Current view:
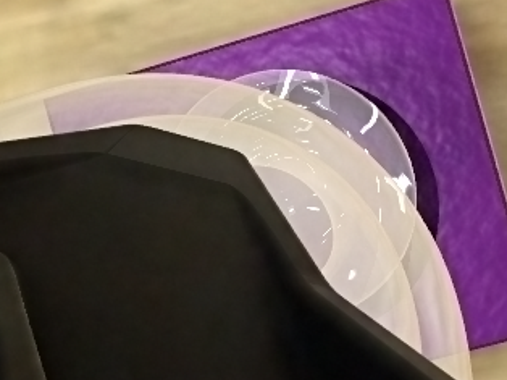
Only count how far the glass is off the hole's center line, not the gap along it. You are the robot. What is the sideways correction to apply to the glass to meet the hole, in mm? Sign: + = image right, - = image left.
+3.1 mm
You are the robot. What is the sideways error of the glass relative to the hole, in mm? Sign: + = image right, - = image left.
-3.1 mm
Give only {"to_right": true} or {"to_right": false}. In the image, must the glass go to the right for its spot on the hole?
{"to_right": true}
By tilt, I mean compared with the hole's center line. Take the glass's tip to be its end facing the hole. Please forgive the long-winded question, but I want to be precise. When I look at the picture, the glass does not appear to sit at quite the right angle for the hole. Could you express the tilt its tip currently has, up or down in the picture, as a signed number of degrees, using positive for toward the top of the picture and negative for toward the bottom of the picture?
+12°
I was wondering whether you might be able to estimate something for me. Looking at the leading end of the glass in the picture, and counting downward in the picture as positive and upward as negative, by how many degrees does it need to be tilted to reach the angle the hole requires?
+12°
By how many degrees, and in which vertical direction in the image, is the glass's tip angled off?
12° up
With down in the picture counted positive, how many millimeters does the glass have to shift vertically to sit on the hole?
3.8 mm
